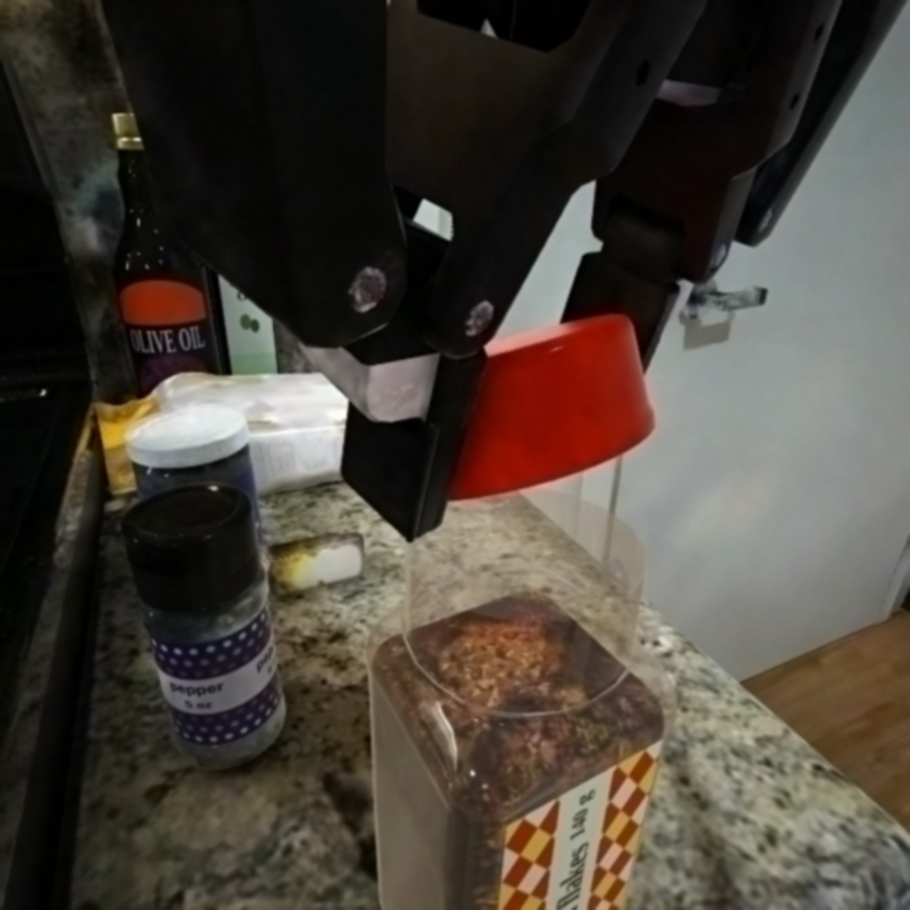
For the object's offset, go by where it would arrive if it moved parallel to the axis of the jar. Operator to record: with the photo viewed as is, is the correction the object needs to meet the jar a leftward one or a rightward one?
Rightward

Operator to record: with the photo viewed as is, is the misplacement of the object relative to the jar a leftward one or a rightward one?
Leftward

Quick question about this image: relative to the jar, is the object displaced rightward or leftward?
It's displaced leftward.

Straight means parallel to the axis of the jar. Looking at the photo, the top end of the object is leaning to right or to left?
left

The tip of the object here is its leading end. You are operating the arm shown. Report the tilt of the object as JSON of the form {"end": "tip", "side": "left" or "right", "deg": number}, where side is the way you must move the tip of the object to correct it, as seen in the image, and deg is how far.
{"end": "tip", "side": "left", "deg": 16.9}

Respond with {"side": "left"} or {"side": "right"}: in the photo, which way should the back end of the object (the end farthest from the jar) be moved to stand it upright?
{"side": "right"}

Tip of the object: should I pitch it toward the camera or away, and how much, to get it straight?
Away, 10.9°

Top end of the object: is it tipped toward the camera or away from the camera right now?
away

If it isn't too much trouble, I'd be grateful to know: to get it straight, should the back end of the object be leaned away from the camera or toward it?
Toward

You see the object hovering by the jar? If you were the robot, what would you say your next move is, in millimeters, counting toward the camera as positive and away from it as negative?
+5.1 mm
